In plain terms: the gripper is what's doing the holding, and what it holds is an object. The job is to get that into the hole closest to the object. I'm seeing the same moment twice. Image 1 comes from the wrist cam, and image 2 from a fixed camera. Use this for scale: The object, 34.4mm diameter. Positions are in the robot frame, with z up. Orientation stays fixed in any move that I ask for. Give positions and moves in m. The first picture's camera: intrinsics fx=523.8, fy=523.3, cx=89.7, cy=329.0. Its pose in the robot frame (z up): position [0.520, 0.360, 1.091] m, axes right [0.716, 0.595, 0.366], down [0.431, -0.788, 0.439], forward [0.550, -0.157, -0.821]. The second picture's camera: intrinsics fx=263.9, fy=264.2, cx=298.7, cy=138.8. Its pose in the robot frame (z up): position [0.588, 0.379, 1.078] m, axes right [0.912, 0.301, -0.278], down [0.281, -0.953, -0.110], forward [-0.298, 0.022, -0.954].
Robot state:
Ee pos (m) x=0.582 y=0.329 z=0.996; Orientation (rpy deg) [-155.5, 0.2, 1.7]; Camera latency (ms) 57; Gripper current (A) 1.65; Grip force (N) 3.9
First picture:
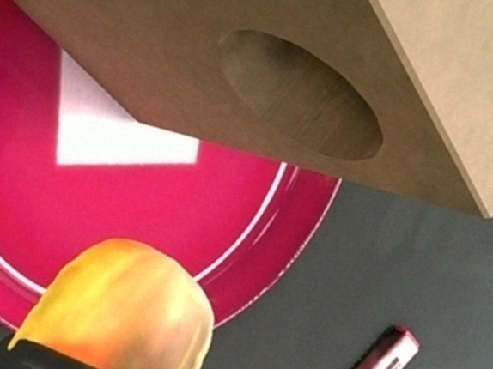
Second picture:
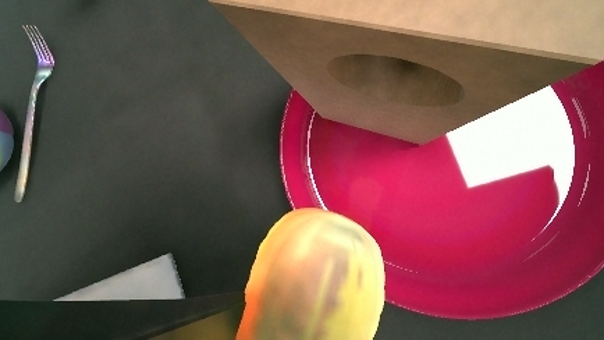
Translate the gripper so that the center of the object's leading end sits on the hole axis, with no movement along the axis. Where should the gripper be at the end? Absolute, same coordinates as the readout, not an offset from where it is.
x=0.585 y=0.329 z=0.991
